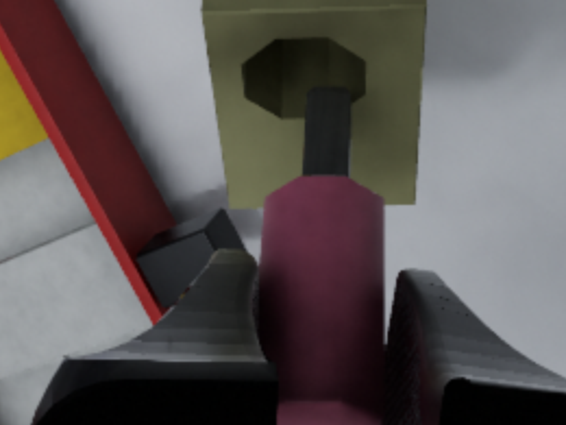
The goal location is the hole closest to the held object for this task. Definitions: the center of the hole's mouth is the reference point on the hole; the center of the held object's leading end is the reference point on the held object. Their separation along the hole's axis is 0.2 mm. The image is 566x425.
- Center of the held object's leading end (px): (330, 95)
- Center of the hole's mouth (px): (304, 79)
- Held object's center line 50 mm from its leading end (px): (319, 345)
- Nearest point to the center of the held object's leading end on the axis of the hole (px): (304, 80)
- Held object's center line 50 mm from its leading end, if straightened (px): (337, 343)
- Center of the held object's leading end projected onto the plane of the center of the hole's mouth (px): (329, 94)
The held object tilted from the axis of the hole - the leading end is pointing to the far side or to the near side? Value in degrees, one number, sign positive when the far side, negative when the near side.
-0.9
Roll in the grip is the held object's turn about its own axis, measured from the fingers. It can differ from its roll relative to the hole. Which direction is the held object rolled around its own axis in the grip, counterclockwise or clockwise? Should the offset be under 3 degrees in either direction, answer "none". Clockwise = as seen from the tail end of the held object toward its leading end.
Counterclockwise
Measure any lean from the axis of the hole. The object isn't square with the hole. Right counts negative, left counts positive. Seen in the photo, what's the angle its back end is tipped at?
3.1°
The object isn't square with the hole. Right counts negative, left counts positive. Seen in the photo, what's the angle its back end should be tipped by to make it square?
-3.1°
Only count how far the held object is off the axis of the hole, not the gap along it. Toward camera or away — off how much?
4.3 mm away from the camera.
